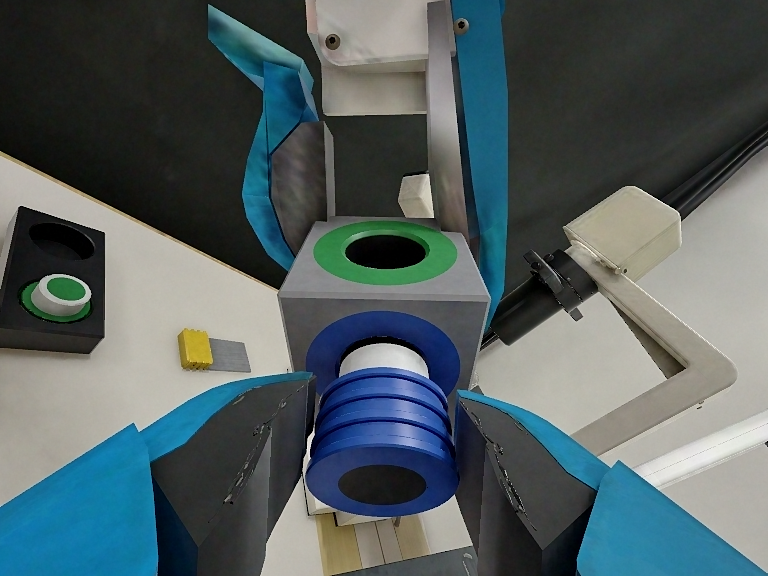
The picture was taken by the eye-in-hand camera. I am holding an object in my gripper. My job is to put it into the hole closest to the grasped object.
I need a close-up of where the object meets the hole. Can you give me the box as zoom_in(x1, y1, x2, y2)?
zoom_in(280, 270, 530, 520)
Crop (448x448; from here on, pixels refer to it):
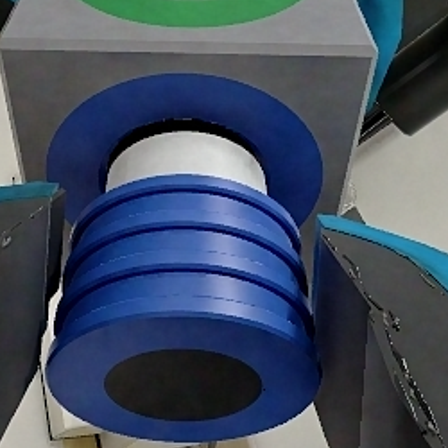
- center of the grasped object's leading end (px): (186, 183)
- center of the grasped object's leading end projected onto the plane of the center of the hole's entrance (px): (186, 174)
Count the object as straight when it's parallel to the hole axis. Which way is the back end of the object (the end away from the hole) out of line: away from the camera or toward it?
Away from the camera
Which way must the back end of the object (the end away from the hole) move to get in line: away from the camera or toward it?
Toward it
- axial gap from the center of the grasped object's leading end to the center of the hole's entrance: 2.7 mm
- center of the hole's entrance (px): (183, 182)
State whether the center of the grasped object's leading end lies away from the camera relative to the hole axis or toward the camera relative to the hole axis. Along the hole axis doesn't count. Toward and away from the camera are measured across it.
toward
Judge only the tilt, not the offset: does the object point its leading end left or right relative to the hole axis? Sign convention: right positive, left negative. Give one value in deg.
0
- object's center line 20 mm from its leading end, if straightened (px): (184, 269)
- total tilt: 3°
